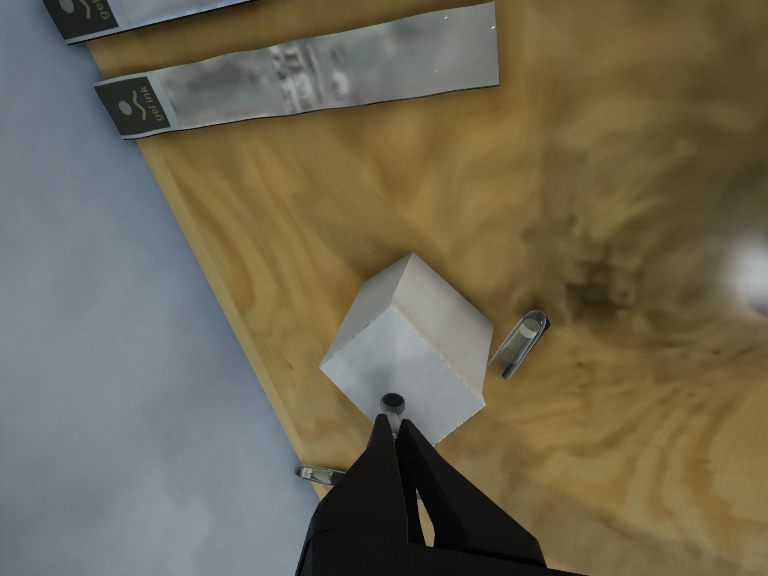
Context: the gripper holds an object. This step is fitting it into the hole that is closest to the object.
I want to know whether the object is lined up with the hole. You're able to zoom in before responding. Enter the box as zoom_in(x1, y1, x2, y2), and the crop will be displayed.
zoom_in(350, 370, 450, 470)
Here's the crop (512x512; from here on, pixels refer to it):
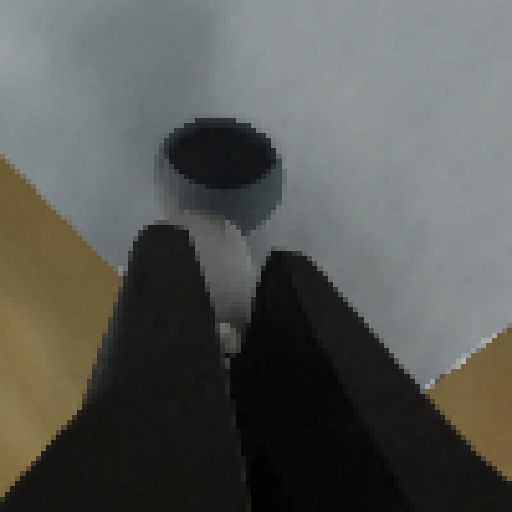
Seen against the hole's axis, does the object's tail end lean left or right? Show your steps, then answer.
Leading end at [192, 264]
10 mm back along its center line: [212, 314]
If it were straight, that would be at [185, 330]
The difference has a component of 25.5 px right
At about 13.64 px/mm, that's 25.5 / 13.64 = 1.9 mm
Its tail end leans asin(1.9 / 10) = 11° that way, so its leading end points left
Final answer: Right
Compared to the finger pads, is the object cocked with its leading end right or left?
Left
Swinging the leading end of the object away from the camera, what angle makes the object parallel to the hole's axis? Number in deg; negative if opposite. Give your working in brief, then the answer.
Leading end at [192, 264]
10 mm back along its center line: [212, 314]
If it were straight, that would be at [185, 330]
The difference has a component of 17.5 px closer to the camera
At about 12.44 px/mm, that's 17.5 / 12.44 = 1.4 mm
Its tail end leans asin(1.4 / 10) = 8° that way, so its leading end points farther from the camera
Final answer: -8
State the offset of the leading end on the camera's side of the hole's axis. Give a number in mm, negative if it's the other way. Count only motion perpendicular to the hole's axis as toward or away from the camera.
-4.8
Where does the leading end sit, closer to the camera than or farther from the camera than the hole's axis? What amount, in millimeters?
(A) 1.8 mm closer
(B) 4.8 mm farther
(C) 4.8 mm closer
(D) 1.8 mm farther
B
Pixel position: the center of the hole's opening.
[217, 178]
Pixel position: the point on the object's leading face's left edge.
[136, 261]
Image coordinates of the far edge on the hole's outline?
[211, 239]
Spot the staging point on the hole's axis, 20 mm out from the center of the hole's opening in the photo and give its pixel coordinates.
[204, 305]
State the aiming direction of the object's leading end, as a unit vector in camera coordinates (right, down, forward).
[-0.14, -0.08, 0.99]
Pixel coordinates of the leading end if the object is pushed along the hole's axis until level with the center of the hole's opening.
[196, 231]
